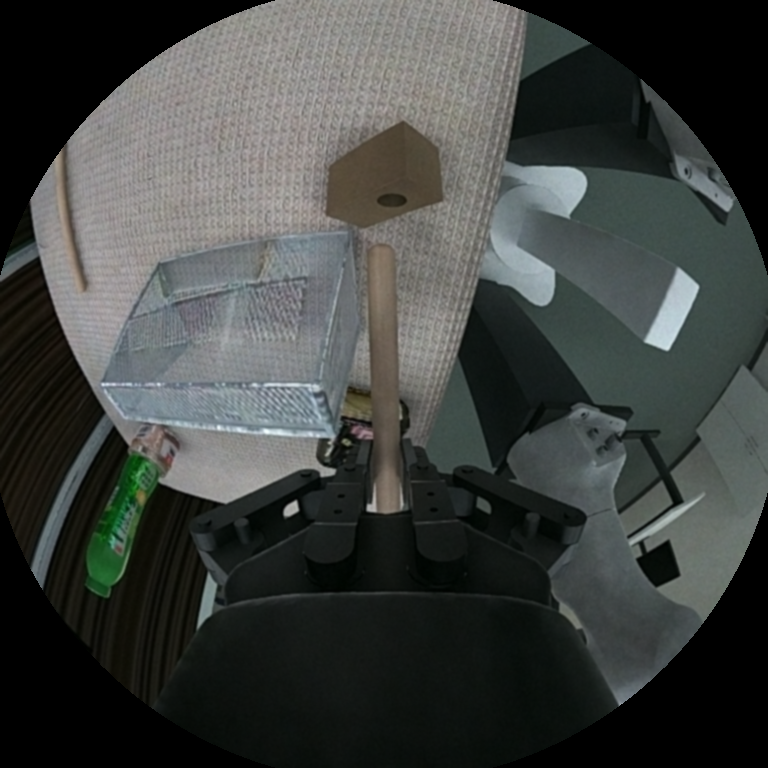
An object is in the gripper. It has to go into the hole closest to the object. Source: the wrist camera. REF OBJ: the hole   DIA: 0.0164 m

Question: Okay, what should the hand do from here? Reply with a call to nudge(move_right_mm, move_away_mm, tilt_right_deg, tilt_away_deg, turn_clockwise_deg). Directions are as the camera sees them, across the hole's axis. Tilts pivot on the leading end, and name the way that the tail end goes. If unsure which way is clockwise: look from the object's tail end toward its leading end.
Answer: nudge(6.3, -4.4, -2, 0, 0)
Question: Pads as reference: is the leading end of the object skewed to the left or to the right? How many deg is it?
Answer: 0 degrees
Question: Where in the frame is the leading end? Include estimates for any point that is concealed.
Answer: (380, 245)
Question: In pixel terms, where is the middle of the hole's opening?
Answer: (392, 200)
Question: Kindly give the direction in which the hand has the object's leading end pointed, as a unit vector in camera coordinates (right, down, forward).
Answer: [-0.03, -0.99, -0.14]
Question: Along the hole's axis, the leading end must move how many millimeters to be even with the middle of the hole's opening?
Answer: 26.4 mm
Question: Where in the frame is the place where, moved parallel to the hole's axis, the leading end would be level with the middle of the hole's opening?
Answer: (380, 204)
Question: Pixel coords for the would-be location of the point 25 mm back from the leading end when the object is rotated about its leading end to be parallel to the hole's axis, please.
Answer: (380, 289)
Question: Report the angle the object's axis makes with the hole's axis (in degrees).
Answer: 2 degrees
